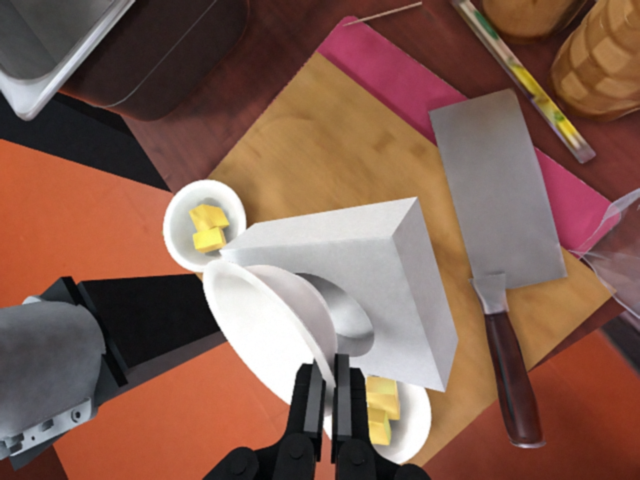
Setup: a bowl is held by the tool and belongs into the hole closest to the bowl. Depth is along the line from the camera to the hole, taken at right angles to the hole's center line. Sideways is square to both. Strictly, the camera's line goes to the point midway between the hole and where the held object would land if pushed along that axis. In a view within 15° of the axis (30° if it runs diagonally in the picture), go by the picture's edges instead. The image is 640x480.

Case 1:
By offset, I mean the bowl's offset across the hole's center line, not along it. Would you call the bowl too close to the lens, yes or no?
Yes
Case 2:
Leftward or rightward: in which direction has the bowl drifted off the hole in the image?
Leftward
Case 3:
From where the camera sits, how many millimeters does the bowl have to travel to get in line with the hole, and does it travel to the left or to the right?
14.2 mm, to the right
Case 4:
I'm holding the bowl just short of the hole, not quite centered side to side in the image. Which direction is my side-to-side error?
Leftward.
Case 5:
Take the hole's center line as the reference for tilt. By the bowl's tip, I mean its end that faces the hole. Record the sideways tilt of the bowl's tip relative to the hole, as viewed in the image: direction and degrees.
Right, 8°
